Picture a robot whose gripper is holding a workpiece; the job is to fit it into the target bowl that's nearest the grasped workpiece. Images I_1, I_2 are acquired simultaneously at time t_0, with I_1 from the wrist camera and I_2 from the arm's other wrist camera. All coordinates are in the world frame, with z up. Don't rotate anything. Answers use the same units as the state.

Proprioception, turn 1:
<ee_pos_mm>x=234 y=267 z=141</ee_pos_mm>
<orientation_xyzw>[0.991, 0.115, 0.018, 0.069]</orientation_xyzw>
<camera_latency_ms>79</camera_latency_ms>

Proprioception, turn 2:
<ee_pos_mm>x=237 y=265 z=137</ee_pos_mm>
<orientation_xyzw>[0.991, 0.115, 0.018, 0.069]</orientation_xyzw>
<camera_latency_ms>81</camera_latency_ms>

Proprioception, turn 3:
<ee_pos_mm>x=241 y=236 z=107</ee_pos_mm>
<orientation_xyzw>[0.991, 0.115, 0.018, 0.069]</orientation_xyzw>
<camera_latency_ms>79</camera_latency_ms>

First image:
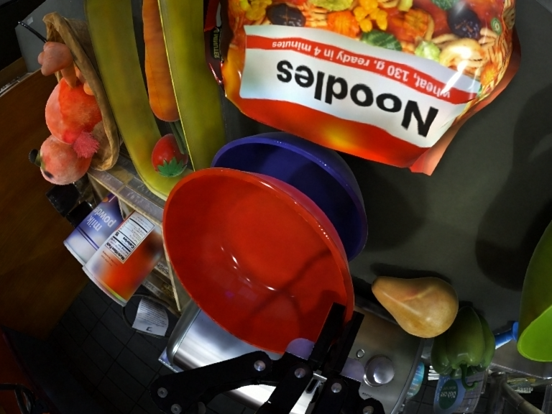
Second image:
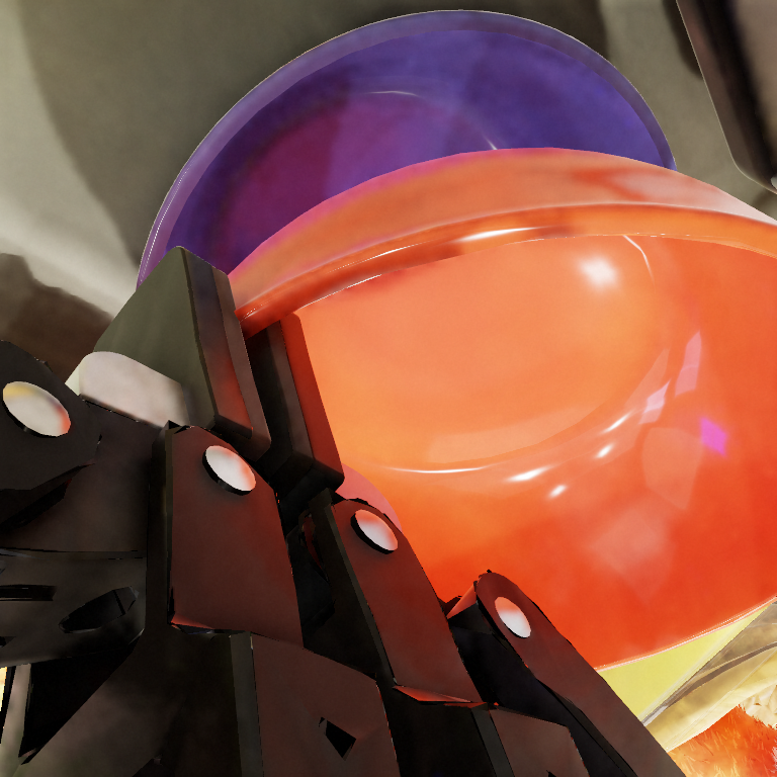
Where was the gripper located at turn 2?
x=237 y=265 z=137
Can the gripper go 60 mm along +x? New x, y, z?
x=301 y=236 z=107
